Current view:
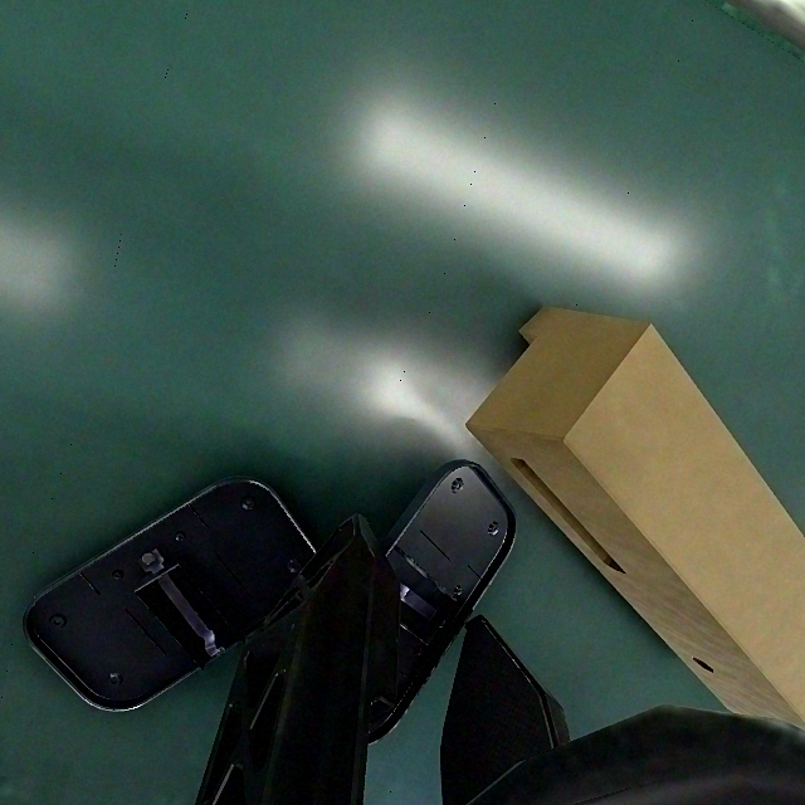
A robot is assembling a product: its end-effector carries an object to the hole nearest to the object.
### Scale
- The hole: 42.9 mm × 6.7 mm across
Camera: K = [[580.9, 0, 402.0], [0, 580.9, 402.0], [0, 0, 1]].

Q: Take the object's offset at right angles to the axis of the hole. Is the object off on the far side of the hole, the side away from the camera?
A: Yes
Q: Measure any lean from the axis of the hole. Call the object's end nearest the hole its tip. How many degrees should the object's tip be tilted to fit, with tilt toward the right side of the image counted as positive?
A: 3°
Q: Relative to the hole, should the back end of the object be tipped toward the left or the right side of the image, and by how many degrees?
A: Toward the left side, 3 degrees
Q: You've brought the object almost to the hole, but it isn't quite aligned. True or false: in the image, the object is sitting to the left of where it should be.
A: True
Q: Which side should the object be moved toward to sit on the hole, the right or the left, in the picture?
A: right
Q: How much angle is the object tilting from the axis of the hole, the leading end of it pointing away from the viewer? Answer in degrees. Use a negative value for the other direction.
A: 0
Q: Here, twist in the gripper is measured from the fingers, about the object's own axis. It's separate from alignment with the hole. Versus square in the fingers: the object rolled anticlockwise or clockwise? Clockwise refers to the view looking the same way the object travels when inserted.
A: Clockwise
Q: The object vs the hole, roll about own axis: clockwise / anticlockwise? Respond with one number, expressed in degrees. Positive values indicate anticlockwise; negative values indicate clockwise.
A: -20
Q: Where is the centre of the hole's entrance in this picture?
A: [568, 517]
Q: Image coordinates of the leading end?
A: [493, 486]
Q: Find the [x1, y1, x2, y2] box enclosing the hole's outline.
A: [510, 458, 626, 574]
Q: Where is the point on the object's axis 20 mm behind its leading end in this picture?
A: [449, 550]
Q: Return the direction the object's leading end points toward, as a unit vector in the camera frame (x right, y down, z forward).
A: [0.59, -0.76, 0.27]
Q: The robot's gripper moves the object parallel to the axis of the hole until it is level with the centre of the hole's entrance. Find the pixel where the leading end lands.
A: [500, 477]
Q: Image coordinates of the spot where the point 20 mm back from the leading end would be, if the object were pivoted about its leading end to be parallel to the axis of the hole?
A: [445, 547]
